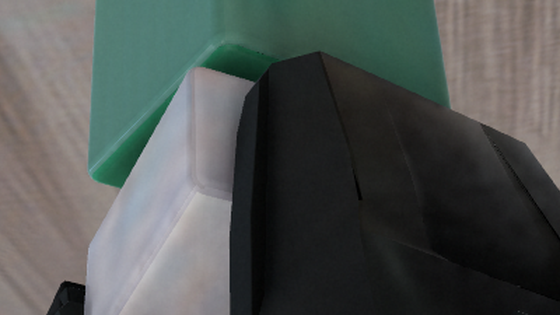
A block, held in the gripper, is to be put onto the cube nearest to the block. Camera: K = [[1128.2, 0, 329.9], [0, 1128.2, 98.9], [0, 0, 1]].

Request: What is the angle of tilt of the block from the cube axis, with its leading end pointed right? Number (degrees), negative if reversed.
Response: -0.4
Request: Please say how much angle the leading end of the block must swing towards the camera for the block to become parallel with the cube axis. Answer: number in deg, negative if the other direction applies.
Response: 10.5
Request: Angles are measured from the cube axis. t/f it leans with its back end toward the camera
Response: true
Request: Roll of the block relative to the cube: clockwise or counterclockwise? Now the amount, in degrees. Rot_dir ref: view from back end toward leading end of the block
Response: Counterclockwise, 8.2°
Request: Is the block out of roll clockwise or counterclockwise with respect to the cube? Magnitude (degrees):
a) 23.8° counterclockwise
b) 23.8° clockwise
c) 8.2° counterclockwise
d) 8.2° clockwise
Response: c
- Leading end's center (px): (273, 193)
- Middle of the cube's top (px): (269, 153)
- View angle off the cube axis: 58.4°
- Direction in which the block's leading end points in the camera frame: [-0.09, -0.71, 0.70]
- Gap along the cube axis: 4.9 mm
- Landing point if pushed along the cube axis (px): (270, 153)
